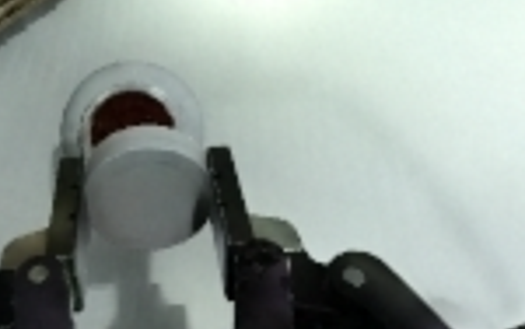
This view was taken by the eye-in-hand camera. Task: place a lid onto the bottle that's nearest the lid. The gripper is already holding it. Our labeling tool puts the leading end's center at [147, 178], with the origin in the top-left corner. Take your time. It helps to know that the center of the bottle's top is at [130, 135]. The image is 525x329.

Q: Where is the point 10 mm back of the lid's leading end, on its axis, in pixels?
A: [148, 199]

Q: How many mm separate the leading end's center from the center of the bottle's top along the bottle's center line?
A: Hard to tell when looking along the axis: probably 8 to 28 mm. A side view would settle it.

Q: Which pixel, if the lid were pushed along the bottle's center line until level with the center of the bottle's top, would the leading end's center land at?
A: [147, 173]

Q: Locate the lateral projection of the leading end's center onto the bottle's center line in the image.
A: [129, 138]

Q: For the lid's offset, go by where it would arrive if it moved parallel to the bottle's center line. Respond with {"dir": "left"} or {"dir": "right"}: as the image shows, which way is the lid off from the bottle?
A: {"dir": "right"}

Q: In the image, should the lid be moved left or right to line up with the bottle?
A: Left

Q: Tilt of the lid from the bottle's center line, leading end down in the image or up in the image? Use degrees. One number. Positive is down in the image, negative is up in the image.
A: -32

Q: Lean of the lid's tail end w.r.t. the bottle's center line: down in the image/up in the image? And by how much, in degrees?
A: down, 32°

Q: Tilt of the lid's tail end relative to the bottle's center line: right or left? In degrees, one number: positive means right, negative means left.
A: +2

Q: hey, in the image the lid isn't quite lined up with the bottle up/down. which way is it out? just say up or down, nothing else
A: down

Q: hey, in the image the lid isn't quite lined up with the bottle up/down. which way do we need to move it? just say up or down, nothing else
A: up
